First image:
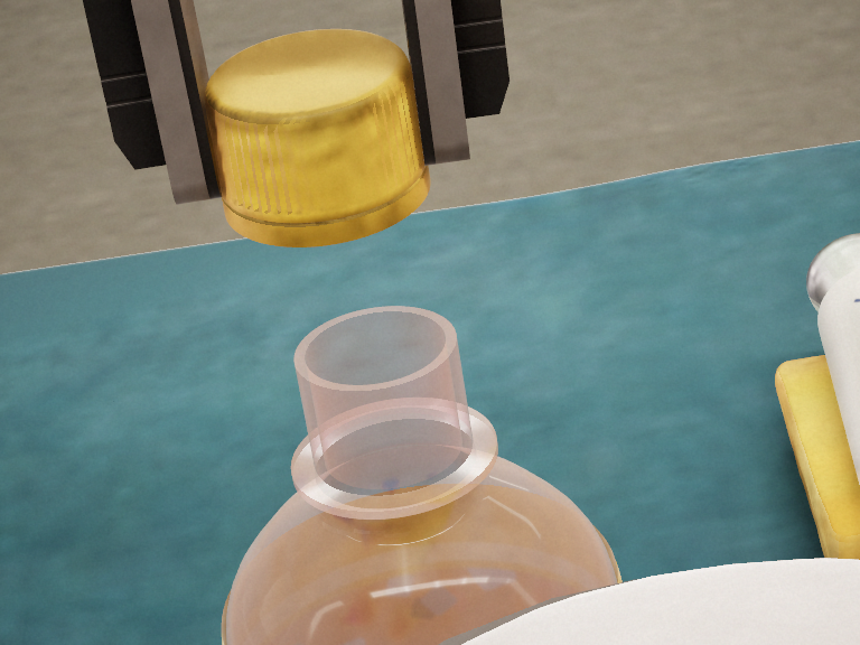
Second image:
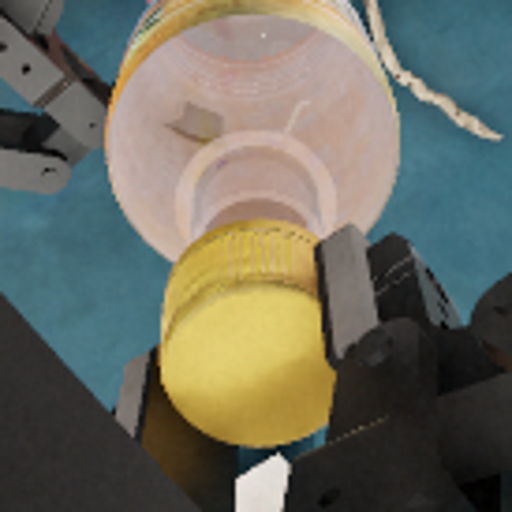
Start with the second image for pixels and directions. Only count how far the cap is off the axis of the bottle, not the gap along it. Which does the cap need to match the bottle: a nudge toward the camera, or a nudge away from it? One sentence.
It needs a nudge away from the camera.
